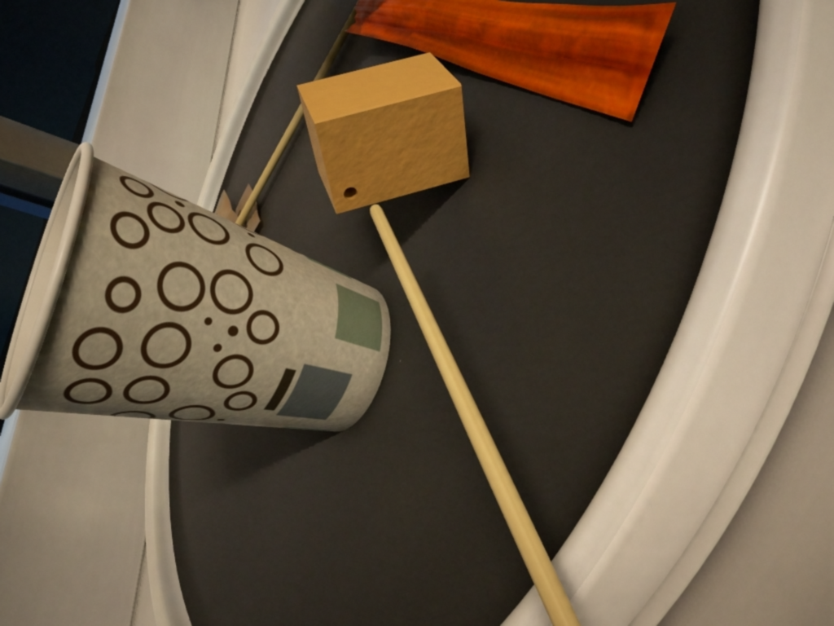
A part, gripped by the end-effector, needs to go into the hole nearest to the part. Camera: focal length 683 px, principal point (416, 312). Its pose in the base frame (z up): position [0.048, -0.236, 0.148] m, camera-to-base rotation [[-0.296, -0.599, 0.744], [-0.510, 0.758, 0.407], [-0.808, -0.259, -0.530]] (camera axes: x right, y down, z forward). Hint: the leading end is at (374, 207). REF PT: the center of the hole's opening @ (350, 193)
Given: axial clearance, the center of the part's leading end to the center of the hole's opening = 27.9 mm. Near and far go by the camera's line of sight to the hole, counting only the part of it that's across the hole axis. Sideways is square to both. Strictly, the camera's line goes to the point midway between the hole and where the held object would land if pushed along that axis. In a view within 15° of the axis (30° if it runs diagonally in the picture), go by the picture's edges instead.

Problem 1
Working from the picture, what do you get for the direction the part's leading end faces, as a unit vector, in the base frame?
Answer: [0.98, -0.13, 0.12]
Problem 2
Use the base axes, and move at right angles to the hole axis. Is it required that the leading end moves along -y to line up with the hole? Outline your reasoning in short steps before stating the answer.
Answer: Move right ≈ -4.8 mm, along [0.00, -0.79, -0.61]
Move farther from the camera ≈ 8.9 mm, along [0.00, 0.61, -0.79]
y: -4.8 × -0.79 + 8.9 × 0.61 = 9.2 mm
So: no
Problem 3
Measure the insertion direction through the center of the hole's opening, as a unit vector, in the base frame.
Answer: [1.00, 0.00, 0.00]
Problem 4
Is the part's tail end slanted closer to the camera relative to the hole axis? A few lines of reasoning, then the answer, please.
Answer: Leading end at (374, 207)
50 mm back along its center line: (431, 331)
If it were straight, that would be at (426, 307)
The difference has a component of 26.0 px farther from the camera
At about 2.99 px/mm, that's 26.0 / 2.99 = 8.7 mm
Its tail end leans asin(8.7 / 50) = 10° that way, so its leading end points closer to the camera
So: no
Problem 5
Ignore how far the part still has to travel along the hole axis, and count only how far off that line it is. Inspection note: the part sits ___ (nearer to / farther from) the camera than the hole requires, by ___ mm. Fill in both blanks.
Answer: Nearer to, 8.9 mm
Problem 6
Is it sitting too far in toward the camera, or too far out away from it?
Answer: Too far in toward the camera
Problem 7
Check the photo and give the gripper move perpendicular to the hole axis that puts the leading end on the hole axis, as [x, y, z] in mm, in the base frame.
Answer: [0.0, 9.2, -4.2]
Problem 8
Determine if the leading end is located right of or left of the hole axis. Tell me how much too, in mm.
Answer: right, 4.8 mm
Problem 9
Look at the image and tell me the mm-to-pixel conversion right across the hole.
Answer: 3.0
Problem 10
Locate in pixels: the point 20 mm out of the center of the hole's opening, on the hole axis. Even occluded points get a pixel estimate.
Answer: (365, 223)
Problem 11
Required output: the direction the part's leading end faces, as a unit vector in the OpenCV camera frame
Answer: [-0.33, -0.72, 0.62]
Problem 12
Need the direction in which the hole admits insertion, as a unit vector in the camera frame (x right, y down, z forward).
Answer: [-0.30, -0.60, 0.74]
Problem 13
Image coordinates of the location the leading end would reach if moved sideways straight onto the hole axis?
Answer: (371, 236)
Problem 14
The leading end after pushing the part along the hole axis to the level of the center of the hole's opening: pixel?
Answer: (352, 165)
